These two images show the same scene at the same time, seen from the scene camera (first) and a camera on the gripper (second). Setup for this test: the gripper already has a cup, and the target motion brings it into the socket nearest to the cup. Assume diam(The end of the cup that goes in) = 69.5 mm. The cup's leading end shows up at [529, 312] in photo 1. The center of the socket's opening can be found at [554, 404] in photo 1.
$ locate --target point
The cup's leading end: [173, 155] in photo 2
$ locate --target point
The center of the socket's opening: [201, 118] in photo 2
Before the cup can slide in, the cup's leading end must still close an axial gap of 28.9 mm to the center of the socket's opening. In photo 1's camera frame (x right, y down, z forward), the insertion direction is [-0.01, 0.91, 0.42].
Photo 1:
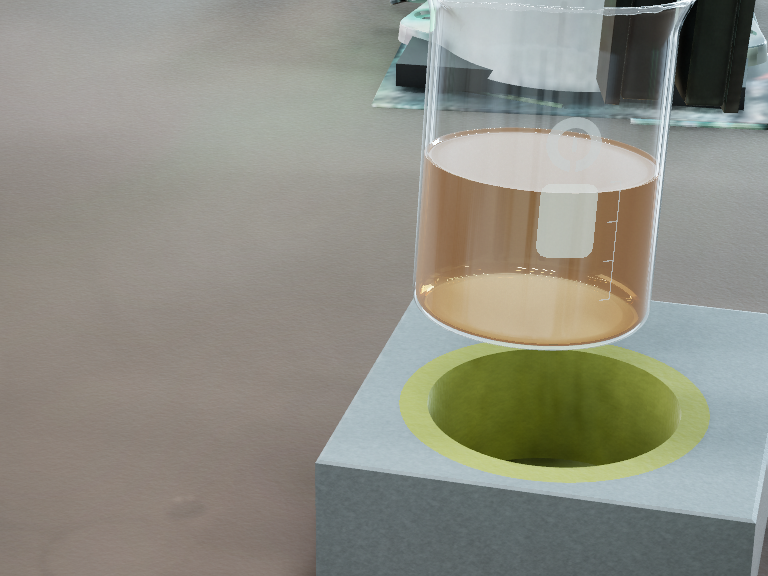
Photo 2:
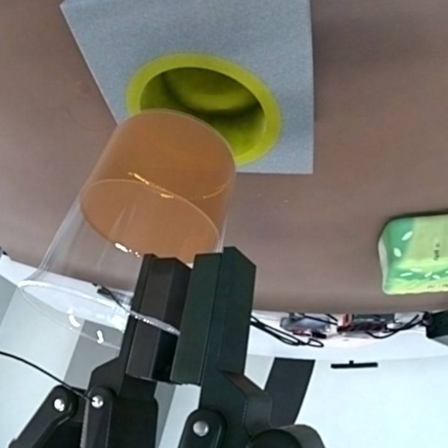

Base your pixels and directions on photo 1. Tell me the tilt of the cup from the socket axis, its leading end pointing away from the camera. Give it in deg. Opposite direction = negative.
-5
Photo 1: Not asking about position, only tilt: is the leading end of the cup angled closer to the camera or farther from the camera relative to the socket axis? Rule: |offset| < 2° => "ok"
closer
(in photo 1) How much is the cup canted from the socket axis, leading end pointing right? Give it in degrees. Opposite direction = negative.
-2
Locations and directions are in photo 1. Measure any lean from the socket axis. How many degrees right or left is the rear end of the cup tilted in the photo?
2° right.
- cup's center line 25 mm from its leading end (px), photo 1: [536, 231]
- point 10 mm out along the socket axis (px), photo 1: [555, 374]
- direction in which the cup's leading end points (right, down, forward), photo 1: [-0.06, 0.94, 0.33]
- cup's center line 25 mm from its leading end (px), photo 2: [160, 191]
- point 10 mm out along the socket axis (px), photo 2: [197, 131]
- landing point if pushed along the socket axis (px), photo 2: [186, 117]
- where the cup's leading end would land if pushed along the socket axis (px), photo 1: [526, 399]
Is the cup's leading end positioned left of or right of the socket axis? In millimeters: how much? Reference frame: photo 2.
8 mm left
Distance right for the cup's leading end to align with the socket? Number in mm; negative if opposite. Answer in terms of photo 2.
8
